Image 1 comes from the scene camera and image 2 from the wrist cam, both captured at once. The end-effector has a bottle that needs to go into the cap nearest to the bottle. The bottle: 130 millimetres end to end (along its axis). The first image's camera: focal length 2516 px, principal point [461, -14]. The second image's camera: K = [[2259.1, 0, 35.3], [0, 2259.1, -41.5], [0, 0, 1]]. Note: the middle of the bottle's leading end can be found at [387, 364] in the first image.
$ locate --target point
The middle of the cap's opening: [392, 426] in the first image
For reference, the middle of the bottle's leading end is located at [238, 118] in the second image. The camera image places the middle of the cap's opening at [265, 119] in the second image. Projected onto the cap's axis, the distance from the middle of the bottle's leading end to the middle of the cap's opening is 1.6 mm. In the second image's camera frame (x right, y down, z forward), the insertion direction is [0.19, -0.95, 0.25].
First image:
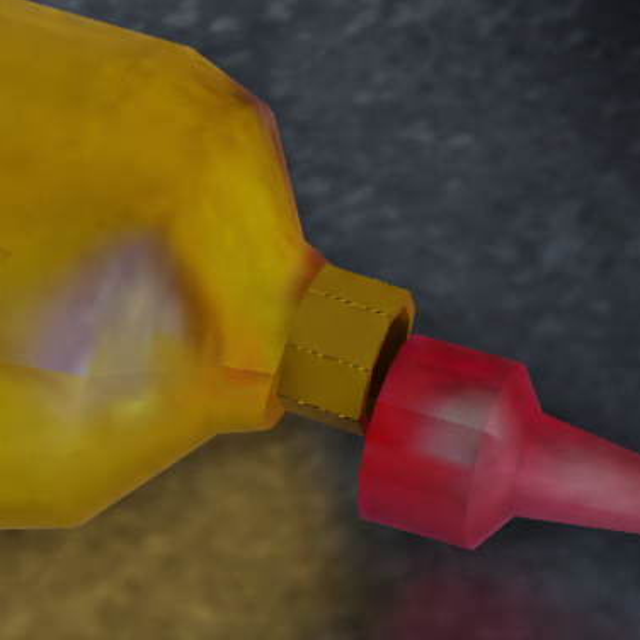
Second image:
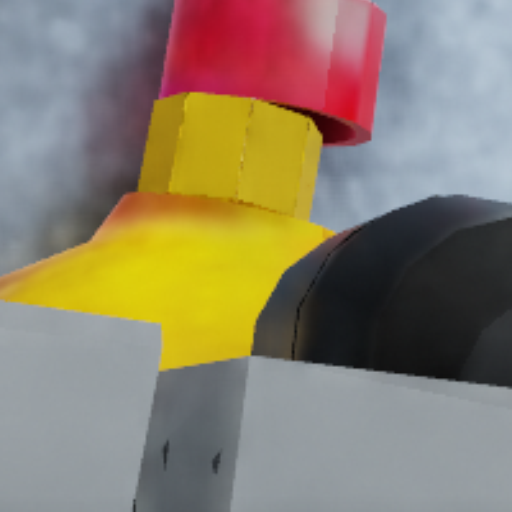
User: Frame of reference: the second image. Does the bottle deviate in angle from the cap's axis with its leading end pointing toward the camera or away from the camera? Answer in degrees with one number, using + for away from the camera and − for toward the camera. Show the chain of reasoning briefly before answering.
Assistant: Leading end at [238, 118]
20 mm back along its center line: [200, 339]
If it were straight, that would be at [200, 341]
The difference has a component of 1.5 px toward the camera
At about 1.17 px/mm, that's 1.5 / 1.17 = 1.3 mm
Its rear end leans asin(1.3 / 20) = 4° that way, so its leading end points away from the camera
=> 4

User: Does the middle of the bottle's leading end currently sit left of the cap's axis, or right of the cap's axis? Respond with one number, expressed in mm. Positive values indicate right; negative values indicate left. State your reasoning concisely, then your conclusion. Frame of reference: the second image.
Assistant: Leading end at [238, 118], cap at [265, 119]
Gap along the axis ≈ 1.6 mm
Pushed straight in, it lands at [241, 101]
Its miss has a component of 26.4 px left
Scale that way ≈ 11.09 px/mm
Offset = 26.4 / 11.09 = 2.4 mm
=> -2.4

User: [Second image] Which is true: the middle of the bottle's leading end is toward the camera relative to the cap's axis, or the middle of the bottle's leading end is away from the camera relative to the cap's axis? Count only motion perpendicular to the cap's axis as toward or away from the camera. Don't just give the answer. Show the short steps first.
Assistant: The second image: leading end at [238, 118], cap at [265, 119]
The first image: leading end at [387, 364], cap at [392, 426]
Let g be the gap along the axis, d the offset away from the second image's camera, and s the offset to the right in the second image
s ≈ -2.4 mm
In the second image it looks 0.4 mm out along the axis: 0.98 g + 0.2 d = 0.4
In the first image it looks -5.8 mm across the axis (down is positive): 0.68 d + 0.73 s = -5.8
Solving: g = 1.6 mm, d = -6.0 mm
=> toward
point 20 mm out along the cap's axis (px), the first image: [211, 374]
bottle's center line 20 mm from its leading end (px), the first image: [206, 304]
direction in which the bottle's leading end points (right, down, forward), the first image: [0.94, 0.28, -0.22]
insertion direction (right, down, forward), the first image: [0.94, 0.22, -0.25]
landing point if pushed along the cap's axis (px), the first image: [402, 368]

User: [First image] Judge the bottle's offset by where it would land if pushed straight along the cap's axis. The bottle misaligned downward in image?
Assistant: No

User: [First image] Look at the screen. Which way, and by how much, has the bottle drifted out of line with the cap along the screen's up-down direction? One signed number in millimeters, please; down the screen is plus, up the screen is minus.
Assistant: -5.8 mm
